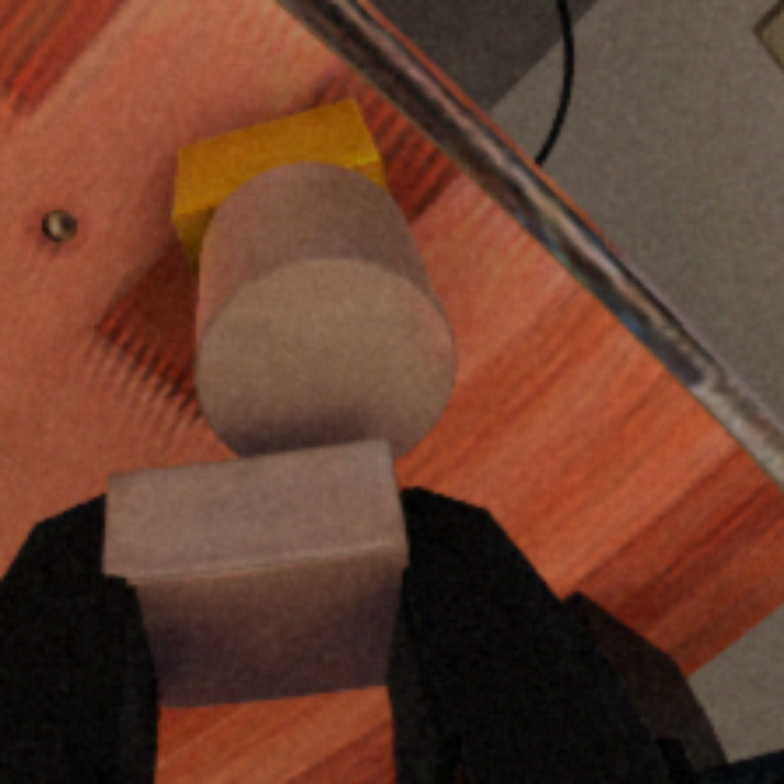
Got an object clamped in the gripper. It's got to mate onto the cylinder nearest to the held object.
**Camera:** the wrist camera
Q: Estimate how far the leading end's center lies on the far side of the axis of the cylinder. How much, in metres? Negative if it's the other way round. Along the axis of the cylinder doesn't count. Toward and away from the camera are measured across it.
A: 0.0176

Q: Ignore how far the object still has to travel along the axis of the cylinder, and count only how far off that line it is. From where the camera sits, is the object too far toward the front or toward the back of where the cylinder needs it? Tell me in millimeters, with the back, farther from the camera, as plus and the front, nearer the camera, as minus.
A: +17.6 mm

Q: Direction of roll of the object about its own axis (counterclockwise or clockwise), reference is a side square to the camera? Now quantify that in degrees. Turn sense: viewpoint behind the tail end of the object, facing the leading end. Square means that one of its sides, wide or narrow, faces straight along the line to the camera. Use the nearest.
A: 5.7° counterclockwise

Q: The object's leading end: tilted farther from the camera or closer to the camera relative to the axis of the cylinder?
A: closer

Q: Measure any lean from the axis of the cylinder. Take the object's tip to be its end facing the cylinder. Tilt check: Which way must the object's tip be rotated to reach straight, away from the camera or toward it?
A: The tip must be rotated 12.1° away from the camera.

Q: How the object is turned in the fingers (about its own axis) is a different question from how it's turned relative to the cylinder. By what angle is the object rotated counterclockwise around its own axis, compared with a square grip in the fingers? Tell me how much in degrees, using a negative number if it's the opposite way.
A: 6.3
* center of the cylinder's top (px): [327, 378]
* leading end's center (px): [264, 533]
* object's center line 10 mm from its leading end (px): [269, 606]
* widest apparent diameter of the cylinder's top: 266 px
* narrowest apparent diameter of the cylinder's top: 222 px
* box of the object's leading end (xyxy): [105, 431, 399, 613]
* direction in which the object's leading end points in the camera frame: [-0.05, -0.55, 0.83]
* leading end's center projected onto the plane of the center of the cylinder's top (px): [263, 510]
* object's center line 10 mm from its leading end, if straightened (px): [267, 594]
